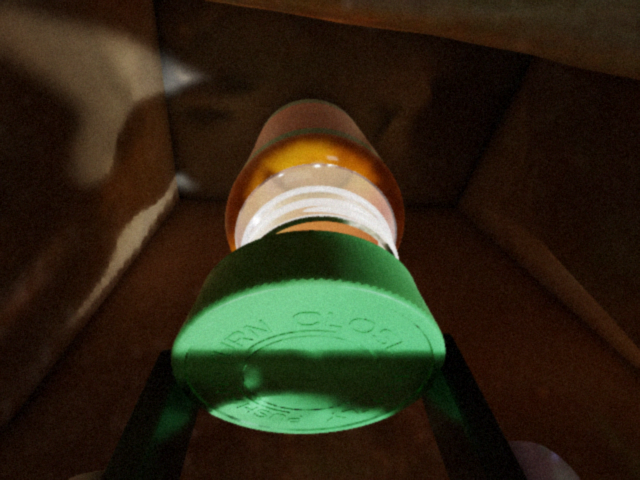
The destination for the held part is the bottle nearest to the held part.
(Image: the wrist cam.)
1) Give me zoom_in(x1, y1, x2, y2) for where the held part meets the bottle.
zoom_in(190, 90, 510, 410)
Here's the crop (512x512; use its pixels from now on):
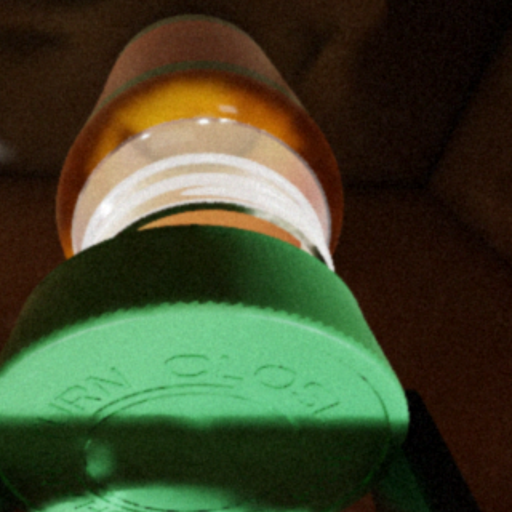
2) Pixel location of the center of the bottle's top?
(209, 315)
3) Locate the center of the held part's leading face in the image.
(192, 368)
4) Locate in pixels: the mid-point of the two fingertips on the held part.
(193, 400)
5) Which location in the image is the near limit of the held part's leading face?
(182, 224)
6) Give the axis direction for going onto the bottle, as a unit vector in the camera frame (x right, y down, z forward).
[-0.05, -0.56, 0.82]
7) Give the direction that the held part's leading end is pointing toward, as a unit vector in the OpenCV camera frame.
[-0.04, -0.57, 0.82]
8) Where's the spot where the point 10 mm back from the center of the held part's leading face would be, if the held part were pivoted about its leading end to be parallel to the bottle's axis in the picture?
(193, 413)
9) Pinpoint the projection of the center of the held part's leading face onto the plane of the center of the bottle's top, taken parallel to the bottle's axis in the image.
(191, 307)
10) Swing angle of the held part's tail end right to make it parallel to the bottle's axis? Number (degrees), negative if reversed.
1
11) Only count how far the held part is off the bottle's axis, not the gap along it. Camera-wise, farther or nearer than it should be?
Nearer
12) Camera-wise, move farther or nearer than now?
Farther
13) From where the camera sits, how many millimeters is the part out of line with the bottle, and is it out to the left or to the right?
4 mm, to the left
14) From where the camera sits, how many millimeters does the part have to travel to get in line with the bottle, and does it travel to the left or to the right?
4 mm, to the right
